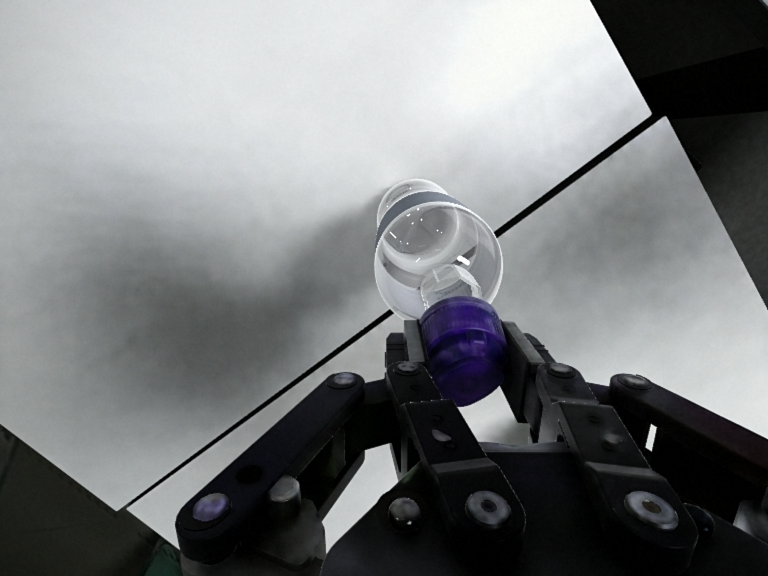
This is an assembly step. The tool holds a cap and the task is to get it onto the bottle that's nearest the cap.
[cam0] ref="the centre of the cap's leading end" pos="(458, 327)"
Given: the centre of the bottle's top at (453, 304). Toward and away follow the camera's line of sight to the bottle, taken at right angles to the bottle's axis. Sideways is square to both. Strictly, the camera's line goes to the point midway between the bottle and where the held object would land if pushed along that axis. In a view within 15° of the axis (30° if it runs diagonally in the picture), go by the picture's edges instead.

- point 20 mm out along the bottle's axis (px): (462, 323)
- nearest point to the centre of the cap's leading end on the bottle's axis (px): (462, 325)
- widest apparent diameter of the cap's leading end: 82 px
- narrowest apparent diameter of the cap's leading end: 60 px

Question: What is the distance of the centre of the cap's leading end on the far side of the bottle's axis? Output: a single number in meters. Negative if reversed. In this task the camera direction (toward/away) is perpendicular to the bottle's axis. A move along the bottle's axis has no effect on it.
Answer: 0.0000
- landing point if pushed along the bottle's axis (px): (449, 306)

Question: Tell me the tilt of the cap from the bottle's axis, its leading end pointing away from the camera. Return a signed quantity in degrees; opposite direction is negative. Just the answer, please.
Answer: -17

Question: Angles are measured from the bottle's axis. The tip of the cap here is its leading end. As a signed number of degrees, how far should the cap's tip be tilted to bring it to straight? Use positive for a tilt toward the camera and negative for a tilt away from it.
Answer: -17°
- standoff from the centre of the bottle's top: 0.0215 m
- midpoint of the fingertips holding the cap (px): (456, 342)

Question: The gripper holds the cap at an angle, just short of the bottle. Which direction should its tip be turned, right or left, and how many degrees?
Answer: Left, 8 degrees

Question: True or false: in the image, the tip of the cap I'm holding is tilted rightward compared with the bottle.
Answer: True
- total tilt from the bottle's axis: 19 degrees
